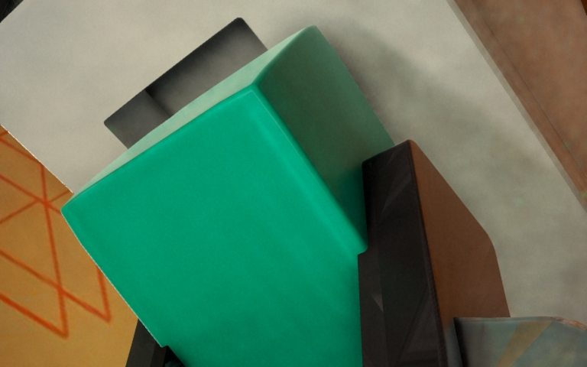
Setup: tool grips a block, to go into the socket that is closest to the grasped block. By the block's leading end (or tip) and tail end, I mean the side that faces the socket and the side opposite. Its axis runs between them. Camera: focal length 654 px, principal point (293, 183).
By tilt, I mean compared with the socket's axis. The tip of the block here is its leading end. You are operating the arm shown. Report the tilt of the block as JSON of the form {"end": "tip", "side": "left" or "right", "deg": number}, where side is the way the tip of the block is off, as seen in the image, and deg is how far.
{"end": "tip", "side": "right", "deg": 8}
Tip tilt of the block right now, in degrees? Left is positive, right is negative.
-8°
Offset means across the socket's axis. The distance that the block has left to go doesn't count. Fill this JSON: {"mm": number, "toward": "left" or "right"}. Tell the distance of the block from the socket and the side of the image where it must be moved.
{"mm": 10.6, "toward": "left"}
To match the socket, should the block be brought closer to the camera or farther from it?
Farther
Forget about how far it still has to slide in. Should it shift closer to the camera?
No
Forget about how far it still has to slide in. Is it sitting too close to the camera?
Yes
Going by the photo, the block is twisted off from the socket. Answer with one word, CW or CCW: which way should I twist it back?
CCW
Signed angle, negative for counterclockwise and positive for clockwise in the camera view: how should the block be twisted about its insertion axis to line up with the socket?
-2°
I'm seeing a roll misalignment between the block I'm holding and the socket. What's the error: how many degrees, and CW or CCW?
2° CW
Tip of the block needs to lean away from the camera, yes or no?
No
